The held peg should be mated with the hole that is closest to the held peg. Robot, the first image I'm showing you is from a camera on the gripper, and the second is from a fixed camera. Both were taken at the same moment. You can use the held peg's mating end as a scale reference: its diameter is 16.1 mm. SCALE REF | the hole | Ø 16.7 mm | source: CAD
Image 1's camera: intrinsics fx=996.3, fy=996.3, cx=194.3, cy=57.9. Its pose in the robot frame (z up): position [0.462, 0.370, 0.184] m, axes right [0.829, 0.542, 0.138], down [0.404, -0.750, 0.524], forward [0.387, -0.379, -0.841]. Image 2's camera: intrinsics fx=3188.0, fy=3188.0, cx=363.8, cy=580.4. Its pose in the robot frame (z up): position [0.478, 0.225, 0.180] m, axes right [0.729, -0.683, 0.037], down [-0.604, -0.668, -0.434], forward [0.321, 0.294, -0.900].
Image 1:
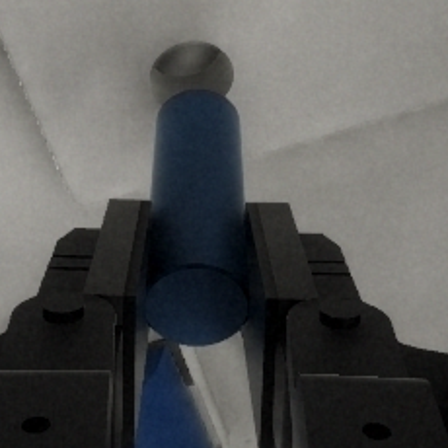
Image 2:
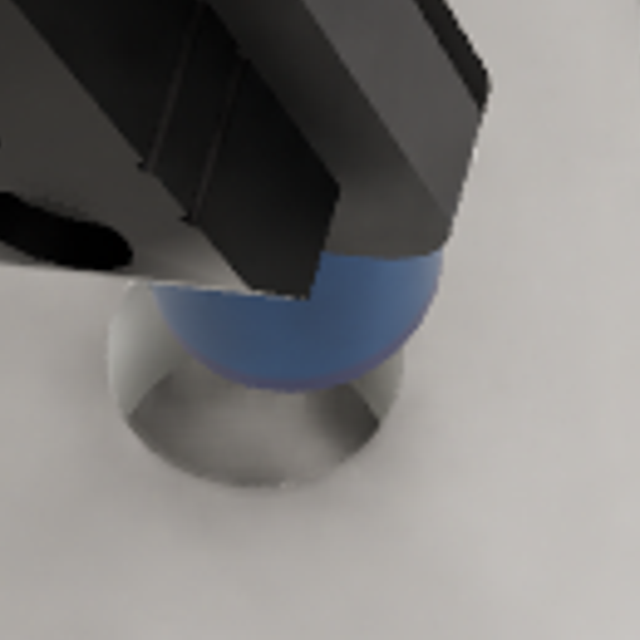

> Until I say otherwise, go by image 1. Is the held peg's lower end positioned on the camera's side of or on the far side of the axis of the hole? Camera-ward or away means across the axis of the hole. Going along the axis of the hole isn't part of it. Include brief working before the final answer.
Image 1: leading end at (198, 123), hole at (191, 78)
Image 2: leading end at (295, 257), hole at (254, 355)
Let g be the gap along the axis, d the offset away from image 1's camera, and s the offset to the right in image 1
s ≈ -0.9 mm
In image 1 it looks 8.7 mm out along the axis: 0.56 g + 0.83 d = 8.7
In image 2 it looks 2.1 mm across the axis (right is positive): 1.0 d + 0.04 s = 2.1
Solving: g = 12.4 mm, d = 2.1 mm
=> far side
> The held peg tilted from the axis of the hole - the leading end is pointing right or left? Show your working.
Leading end at (198, 123)
30 mm back along its center line: (197, 221)
If it were straight, that would be at (223, 229)
The difference has a component of 23.3 px left
At about 6.11 px/mm, that's 23.3 / 6.11 = 3.8 mm
Its rear end leans asin(3.8 / 30) = 7° that way, so its leading end points right
=> right
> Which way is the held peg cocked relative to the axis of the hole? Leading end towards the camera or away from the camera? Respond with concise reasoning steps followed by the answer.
Leading end at (198, 123)
30 mm back along its center line: (197, 221)
If it were straight, that would be at (223, 229)
The difference has a component of 12.6 px towards the camera
At about 4.58 px/mm, that's 12.6 / 4.58 = 2.8 mm
Its rear end leans asin(2.8 / 30) = 5° that way, so its leading end points away from the camera
=> away
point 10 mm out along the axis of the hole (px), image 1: (198, 106)
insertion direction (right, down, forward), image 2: [-0.04, 0.43, 0.90]
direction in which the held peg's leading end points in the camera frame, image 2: [0.06, 0.32, 0.95]
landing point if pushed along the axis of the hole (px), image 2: (291, 370)
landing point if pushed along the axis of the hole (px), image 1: (189, 88)
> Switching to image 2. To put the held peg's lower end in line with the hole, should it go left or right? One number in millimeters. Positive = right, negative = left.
-2.1
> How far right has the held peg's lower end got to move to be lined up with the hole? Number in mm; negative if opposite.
-2.1
